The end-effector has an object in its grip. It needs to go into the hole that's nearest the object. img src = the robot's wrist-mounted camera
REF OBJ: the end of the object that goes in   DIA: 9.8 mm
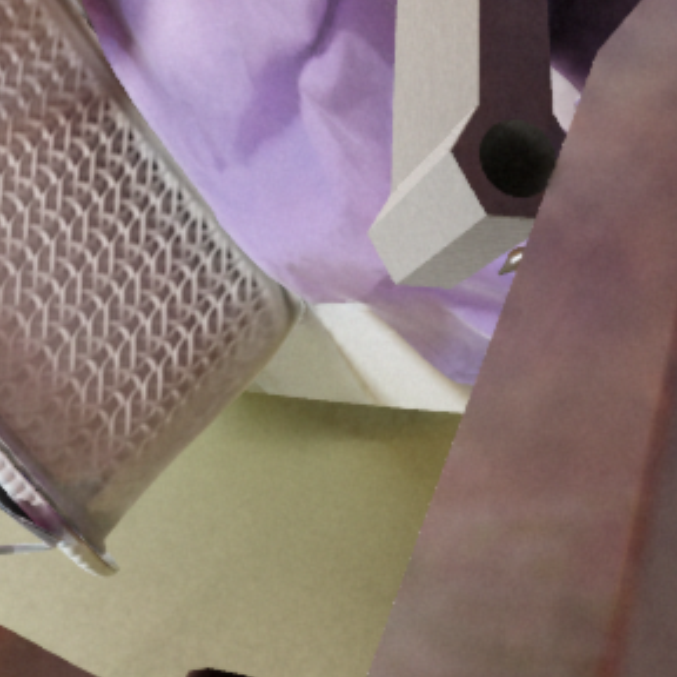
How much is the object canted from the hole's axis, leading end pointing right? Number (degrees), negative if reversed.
-5

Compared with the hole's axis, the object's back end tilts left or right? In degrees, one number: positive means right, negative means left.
+5

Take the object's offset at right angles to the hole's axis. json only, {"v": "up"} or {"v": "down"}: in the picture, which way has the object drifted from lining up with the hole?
{"v": "down"}

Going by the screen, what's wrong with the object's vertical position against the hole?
It's low

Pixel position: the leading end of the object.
[498, 274]

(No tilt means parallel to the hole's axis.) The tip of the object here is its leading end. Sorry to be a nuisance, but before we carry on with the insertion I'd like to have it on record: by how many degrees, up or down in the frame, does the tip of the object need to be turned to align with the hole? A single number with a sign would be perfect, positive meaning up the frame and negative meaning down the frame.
+7°

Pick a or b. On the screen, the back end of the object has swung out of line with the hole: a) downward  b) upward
b

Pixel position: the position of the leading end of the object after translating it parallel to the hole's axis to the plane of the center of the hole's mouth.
[491, 279]

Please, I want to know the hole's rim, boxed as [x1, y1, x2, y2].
[479, 119, 556, 197]

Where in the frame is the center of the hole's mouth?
[518, 158]

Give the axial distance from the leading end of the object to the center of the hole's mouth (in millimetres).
2.8 mm

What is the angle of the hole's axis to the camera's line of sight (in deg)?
28 deg
